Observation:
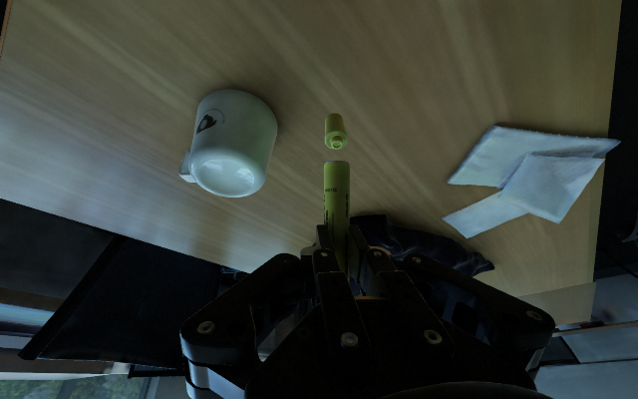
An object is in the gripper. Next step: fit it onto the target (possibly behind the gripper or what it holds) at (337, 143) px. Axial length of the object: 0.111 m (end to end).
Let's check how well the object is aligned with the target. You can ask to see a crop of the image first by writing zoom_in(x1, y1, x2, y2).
zoom_in(280, 90, 390, 200)
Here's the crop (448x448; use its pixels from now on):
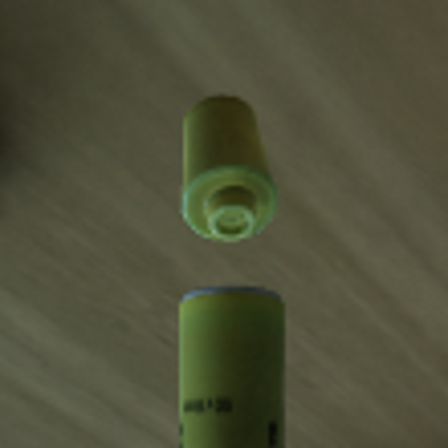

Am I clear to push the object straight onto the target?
Not yet. Swing the object's tail end 7.5° right and 28.4° toward the camera, pivoting on its leading end. Shift the object 0.20 cm right and 0.32 cm away from the camera. Then slide it straight on.
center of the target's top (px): x=232, y=216
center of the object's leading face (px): x=231, y=298
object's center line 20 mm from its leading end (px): x=231, y=411
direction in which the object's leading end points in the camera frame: [0.01, -0.99, 0.13]
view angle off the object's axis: 74.4°
